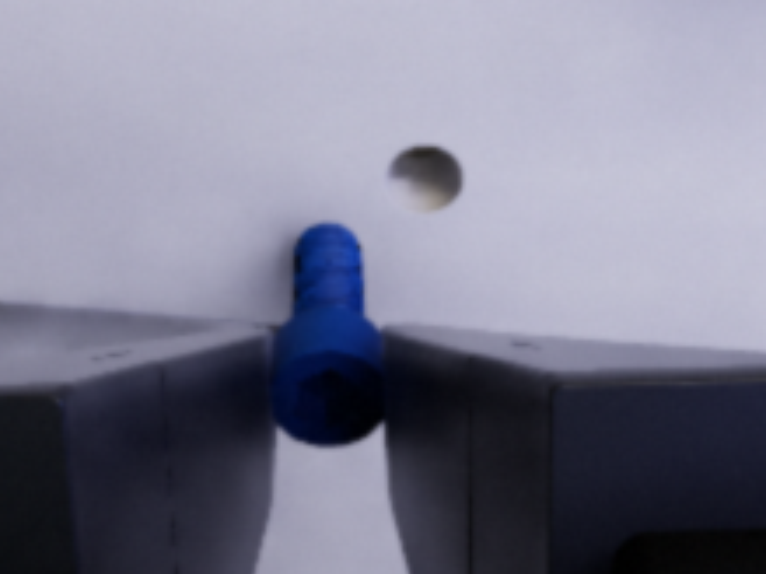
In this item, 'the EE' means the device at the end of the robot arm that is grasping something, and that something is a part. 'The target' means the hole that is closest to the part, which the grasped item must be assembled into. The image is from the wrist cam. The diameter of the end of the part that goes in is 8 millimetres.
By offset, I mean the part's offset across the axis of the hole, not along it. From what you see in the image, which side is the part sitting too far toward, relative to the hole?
The left
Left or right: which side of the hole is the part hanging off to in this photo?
left
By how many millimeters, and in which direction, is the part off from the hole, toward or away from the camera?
7.2 mm away from the camera
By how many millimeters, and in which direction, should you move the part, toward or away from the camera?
7.2 mm toward the camera
